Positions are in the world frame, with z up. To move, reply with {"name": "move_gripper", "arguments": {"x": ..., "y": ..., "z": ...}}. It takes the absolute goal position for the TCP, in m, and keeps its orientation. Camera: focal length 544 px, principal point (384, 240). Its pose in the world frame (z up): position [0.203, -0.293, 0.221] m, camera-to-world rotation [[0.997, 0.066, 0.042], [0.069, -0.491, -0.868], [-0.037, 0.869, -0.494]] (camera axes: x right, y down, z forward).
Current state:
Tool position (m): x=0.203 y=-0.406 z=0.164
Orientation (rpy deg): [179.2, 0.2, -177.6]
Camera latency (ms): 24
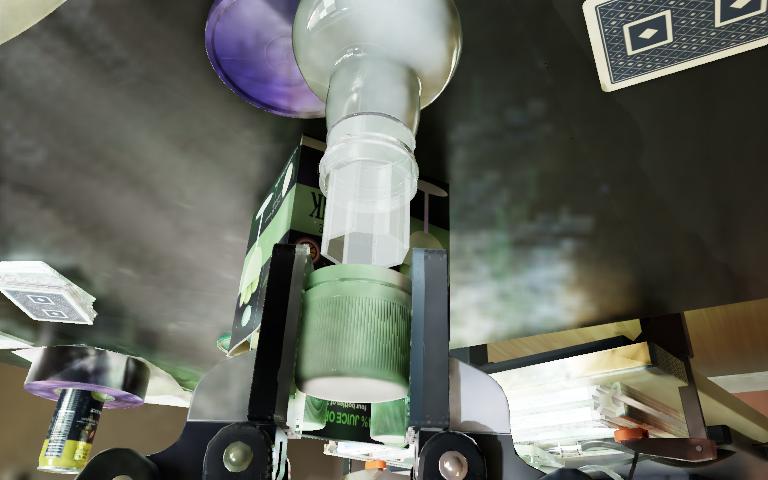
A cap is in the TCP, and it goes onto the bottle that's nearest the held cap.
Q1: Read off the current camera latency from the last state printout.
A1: 24 ms
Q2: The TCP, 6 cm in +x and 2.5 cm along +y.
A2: {"name": "move_gripper", "arguments": {"x": 0.263, "y": -0.381, "z": 0.164}}
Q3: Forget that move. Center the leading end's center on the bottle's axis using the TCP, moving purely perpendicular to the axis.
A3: {"name": "move_gripper", "arguments": {"x": 0.203, "y": -0.404, "z": 0.164}}
